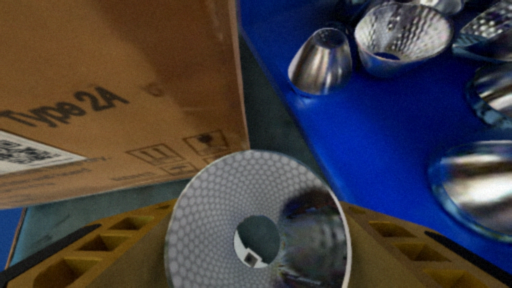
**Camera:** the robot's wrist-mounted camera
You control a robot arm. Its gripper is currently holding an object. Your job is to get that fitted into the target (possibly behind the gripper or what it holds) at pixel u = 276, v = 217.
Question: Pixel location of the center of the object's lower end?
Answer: (257, 239)
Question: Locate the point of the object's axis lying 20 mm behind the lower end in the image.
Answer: (257, 234)
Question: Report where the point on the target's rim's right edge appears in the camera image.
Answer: (320, 217)
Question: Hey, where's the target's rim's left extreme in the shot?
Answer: (233, 217)
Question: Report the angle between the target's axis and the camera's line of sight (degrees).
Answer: 4
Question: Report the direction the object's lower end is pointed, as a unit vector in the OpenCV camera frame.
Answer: [0.00, 0.58, 0.82]
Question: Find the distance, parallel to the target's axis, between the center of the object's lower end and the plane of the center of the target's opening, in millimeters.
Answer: Unclear from nearly end-on: about 29 to 46 mm. A side view would settle it.
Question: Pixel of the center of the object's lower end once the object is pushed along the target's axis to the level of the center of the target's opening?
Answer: (259, 237)
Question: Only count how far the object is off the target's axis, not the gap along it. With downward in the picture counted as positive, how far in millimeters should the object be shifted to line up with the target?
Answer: -15 mm
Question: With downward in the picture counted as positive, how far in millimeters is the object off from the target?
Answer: +15 mm
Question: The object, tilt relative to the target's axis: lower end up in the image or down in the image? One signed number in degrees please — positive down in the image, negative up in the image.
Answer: 10
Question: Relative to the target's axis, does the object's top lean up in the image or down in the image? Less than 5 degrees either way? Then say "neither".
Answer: up
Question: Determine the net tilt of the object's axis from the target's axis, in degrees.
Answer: 11
